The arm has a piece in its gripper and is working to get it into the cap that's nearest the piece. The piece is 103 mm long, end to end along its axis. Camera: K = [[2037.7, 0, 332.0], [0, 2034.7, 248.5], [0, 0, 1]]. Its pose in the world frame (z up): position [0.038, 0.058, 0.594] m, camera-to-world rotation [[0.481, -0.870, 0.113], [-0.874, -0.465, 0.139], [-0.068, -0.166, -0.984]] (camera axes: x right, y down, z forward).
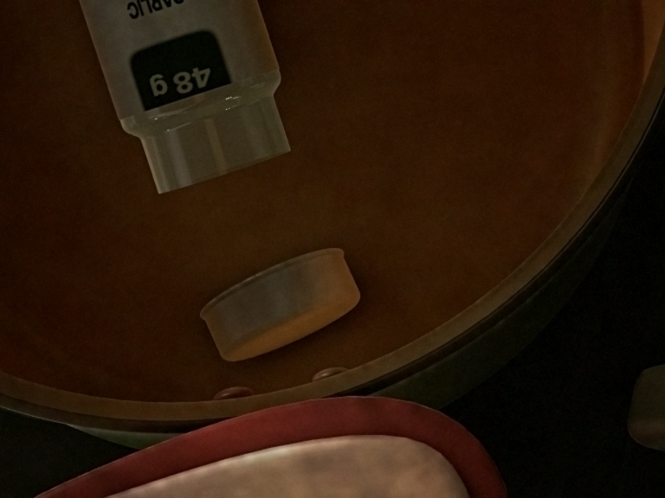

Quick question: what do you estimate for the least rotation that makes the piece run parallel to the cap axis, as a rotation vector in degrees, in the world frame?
[-12, 9, 7]
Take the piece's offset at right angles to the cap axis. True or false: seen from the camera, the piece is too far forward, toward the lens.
True
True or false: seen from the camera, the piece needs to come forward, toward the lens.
False
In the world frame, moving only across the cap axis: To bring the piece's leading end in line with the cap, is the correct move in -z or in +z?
-z
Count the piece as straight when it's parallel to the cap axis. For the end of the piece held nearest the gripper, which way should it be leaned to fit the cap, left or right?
left
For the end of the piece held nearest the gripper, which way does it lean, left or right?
right
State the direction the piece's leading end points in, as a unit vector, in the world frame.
[-0.67, -0.70, -0.26]
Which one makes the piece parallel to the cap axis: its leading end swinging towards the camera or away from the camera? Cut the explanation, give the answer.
towards
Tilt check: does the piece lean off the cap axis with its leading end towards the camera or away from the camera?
away
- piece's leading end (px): (224, 171)
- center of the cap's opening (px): (271, 283)
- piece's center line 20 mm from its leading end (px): (200, 98)
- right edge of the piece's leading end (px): (290, 150)
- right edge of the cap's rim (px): (341, 251)
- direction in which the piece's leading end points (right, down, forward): [0.31, 0.95, 0.08]
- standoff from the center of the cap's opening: 30.6 mm
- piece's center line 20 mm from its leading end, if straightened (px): (193, 103)
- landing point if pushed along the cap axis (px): (273, 278)
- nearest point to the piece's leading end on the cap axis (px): (223, 178)
